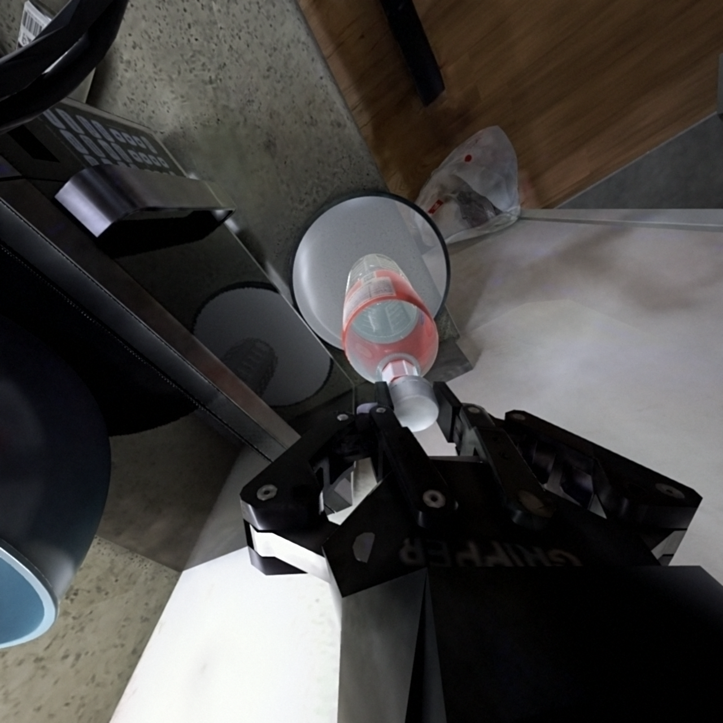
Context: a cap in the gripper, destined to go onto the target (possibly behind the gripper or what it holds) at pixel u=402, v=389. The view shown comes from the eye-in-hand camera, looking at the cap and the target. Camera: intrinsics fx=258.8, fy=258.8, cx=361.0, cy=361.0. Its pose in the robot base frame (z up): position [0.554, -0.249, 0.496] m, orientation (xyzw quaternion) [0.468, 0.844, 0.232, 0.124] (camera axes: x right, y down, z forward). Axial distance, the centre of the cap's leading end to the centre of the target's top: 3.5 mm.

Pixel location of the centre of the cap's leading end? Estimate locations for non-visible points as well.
[408, 393]

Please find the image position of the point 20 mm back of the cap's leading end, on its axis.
[414, 415]

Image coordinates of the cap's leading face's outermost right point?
[432, 388]

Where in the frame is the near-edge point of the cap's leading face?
[404, 375]

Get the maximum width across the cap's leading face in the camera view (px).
48 px

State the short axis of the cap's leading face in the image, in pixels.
35 px

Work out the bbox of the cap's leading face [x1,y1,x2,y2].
[385, 374, 432, 411]

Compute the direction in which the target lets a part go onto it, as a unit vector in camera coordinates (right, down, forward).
[-0.01, -0.51, 0.86]

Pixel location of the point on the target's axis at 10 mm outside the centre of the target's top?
[404, 398]

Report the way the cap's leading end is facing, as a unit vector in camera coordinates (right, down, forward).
[-0.02, -0.54, 0.84]

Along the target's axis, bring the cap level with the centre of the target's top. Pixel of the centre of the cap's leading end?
[407, 390]

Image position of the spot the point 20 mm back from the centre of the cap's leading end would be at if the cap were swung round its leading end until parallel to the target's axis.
[414, 414]

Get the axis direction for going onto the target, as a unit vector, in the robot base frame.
[0.00, 0.00, -1.00]

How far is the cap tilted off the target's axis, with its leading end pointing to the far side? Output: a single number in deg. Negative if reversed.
-2.6

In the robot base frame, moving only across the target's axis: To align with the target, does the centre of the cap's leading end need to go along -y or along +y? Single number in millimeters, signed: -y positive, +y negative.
+4

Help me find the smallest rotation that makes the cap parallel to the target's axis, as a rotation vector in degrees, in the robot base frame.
[2, -2, 0]

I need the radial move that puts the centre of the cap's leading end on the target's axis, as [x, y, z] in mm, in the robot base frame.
[1.0, -3.9, 0.0]

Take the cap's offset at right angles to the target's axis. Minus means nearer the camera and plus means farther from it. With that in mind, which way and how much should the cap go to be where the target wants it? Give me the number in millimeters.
-2 mm
